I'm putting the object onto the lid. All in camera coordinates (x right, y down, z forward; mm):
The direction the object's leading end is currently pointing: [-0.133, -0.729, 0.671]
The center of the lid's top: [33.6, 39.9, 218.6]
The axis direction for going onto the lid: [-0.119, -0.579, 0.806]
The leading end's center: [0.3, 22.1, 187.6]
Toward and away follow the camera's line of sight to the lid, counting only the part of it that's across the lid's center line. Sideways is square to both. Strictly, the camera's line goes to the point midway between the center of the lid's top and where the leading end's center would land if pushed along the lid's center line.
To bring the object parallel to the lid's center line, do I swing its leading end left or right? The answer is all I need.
left

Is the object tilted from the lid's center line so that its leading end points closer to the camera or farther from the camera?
closer

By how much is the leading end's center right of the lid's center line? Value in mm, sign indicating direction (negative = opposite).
-26.3

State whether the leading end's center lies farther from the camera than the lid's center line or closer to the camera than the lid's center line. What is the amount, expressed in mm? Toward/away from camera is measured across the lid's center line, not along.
closer, 39.8 mm
